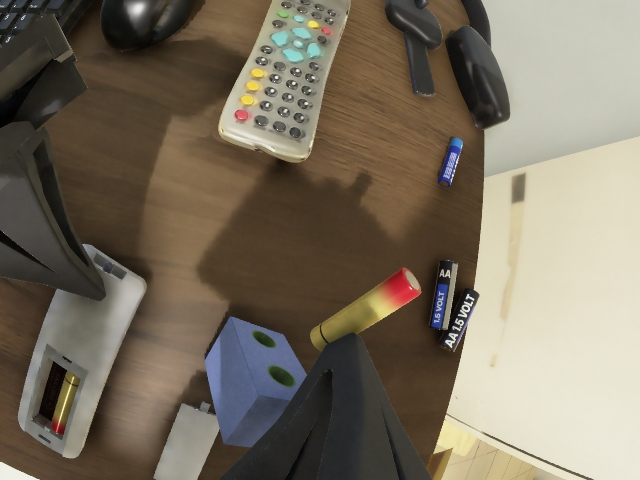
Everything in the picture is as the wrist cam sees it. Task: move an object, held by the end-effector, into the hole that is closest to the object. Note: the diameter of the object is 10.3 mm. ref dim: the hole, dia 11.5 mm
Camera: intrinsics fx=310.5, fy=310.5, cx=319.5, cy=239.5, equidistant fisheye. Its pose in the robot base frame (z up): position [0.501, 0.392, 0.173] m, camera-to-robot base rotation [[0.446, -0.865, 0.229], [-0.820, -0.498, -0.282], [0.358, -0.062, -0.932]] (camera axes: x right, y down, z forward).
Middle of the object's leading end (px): [318, 341]
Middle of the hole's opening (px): [281, 376]
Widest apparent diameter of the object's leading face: 26 px
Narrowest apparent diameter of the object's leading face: 16 px
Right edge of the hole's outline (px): [293, 384]
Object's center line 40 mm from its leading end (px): [402, 287]
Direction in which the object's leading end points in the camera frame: [-0.68, 0.59, 0.45]
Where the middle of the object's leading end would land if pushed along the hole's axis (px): [289, 381]
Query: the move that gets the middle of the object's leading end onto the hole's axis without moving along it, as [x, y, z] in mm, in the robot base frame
[0.7, 3.2, -2.0]
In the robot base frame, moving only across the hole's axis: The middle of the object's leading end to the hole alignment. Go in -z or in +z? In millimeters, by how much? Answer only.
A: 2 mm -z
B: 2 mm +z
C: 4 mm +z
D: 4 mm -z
A
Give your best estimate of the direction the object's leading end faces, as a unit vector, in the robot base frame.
[-0.70, 0.14, -0.70]
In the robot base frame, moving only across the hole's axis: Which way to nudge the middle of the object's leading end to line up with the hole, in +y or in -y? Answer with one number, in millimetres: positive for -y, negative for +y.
-3
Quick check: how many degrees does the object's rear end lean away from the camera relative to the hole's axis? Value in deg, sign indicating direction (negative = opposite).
-21.4
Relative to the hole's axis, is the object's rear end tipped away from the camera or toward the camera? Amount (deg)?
Toward, 21.4°
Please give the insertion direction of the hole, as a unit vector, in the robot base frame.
[-0.95, 0.00, -0.30]
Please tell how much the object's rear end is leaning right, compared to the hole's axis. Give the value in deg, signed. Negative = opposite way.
18.5
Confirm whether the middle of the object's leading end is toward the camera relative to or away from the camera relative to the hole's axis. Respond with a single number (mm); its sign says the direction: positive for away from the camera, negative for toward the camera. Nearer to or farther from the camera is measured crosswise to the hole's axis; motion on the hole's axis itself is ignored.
-1
